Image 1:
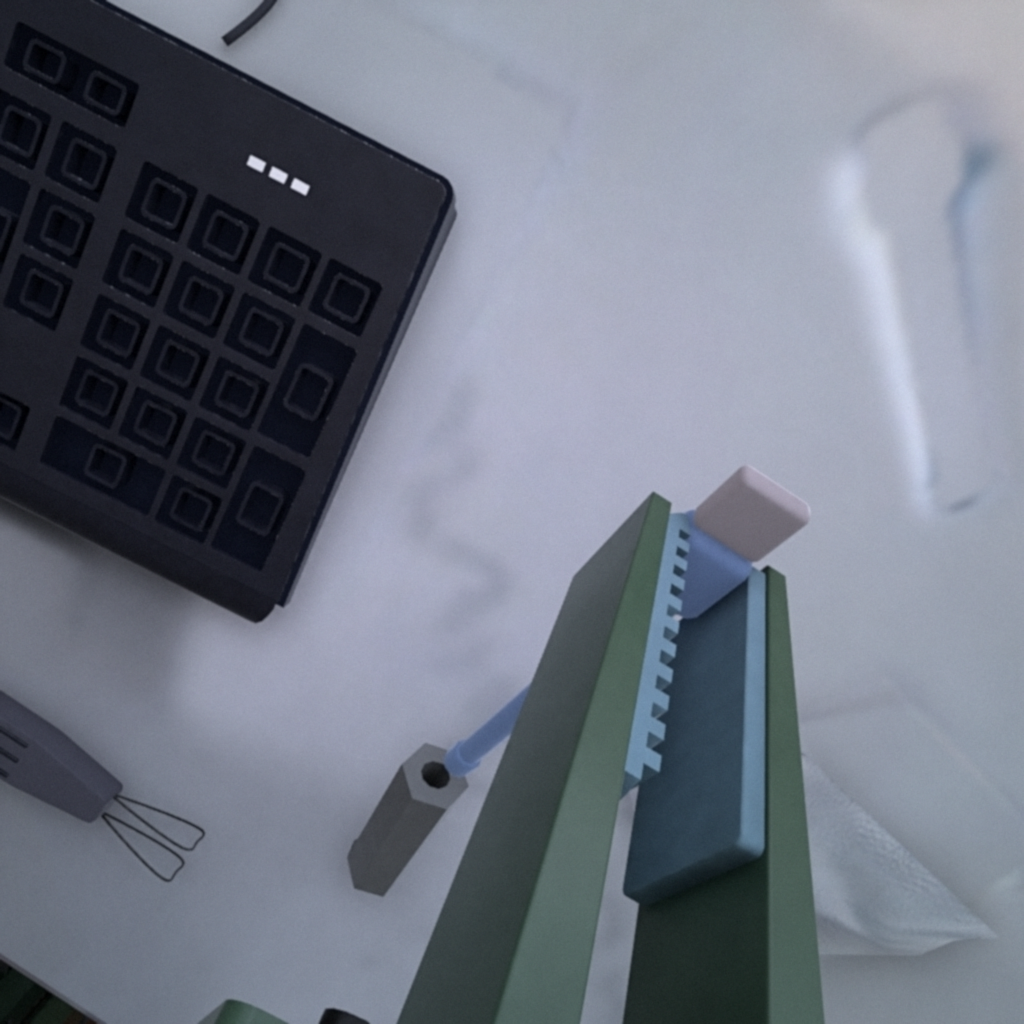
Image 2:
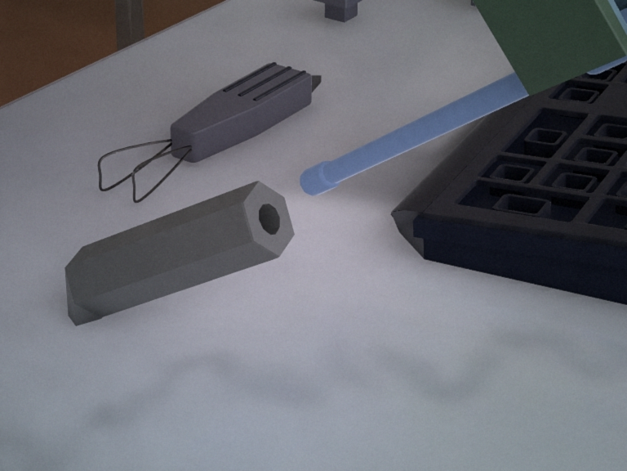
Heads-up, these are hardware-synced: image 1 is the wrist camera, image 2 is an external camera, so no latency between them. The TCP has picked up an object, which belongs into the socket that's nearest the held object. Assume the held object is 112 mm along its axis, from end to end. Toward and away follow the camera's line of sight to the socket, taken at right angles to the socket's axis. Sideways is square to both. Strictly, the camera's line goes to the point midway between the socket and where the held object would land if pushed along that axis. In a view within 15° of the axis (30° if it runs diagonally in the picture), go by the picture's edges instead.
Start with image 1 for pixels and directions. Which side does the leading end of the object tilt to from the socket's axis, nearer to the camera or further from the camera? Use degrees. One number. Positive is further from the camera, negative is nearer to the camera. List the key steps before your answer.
Leading end at (456, 763)
50 mm back along its center line: (553, 681)
If it were straight, that would be at (537, 645)
The difference has a component of 17.7 px nearer to the camera
At about 3.64 px/mm, that's 17.7 / 3.64 = 4.9 mm
Its rear end leans asin(4.9 / 50) = 6° that way, so its leading end points further from the camera
Answer: 6
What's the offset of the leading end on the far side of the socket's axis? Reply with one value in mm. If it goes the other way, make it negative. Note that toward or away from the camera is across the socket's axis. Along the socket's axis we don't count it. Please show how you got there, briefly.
Image 1: leading end at (456, 763), socket at (435, 774)
Image 2: leading end at (309, 183), socket at (269, 218)
Let g be the gap along the axis, d the offset away from image 1's camera, and s the offset to the right in image 1
s ≈ 2.8 mm
In image 1 it looks 4.9 mm out along the axis: 0.53 g + 0.85 d - 0.01 s = 4.9
In image 2 it looks 11.5 mm out along the axis: 0.8 g + 0.03 d - 0.6 s = 11.5
Solving: g = 16.6 mm, d = -4.6 mm
Answer: -4.6
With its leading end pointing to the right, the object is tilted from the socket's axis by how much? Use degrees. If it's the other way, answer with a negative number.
-7
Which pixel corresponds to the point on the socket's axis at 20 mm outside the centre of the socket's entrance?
(460, 737)
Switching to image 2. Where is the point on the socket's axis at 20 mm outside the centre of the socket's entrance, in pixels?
(333, 195)
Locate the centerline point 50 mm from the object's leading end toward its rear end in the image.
(462, 104)
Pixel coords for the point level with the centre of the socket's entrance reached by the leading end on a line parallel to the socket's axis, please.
(255, 203)
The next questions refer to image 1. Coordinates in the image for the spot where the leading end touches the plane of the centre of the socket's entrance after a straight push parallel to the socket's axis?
(435, 794)
